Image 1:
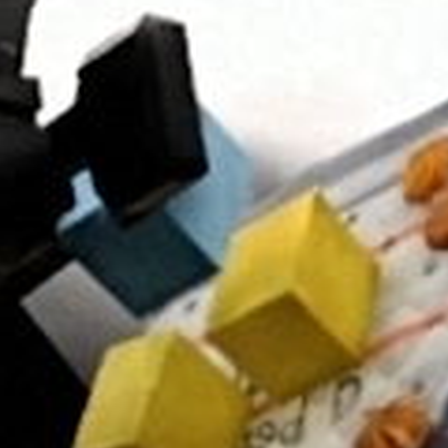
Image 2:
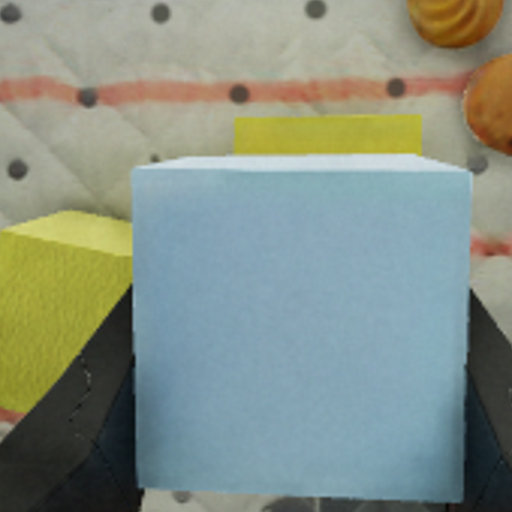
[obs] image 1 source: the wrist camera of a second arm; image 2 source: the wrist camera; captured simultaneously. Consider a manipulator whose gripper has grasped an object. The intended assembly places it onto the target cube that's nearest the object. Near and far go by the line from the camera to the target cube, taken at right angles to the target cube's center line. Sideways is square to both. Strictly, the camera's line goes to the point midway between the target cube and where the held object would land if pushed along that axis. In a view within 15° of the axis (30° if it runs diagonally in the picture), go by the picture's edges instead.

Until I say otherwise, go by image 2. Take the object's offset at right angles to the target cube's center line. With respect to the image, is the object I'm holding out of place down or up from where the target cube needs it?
down
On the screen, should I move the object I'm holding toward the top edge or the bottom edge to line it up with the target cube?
top
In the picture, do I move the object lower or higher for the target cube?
Move it higher in the picture.
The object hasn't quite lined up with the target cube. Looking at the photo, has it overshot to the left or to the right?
It has overshot to the left.
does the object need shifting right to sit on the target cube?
yes
